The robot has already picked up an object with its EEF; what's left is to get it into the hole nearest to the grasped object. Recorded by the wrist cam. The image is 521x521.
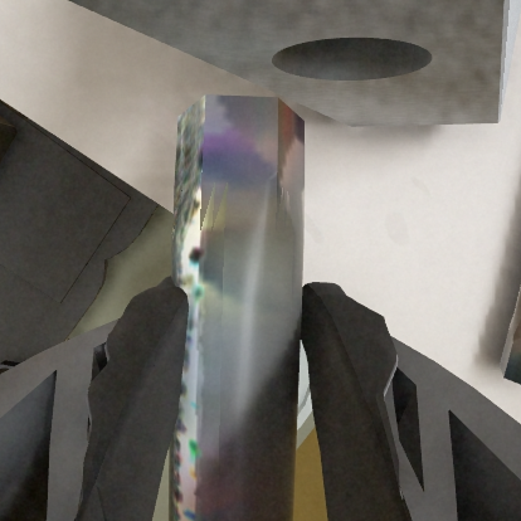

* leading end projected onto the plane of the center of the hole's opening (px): (243, 57)
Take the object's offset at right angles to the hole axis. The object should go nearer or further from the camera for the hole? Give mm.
Further, 1.8 mm.
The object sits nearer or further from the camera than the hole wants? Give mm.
Nearer, 1.8 mm.
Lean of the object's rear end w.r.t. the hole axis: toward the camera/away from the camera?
toward
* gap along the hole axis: 7.9 mm
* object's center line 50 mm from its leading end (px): (233, 455)
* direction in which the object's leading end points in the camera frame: [0.03, -1.00, -0.07]
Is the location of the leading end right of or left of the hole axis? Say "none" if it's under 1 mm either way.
left
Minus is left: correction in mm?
14.7 mm
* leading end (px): (241, 118)
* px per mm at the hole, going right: 7.2
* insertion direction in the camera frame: [0.04, -0.96, -0.27]
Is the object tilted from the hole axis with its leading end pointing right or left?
left
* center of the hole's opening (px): (349, 62)
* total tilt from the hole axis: 12°
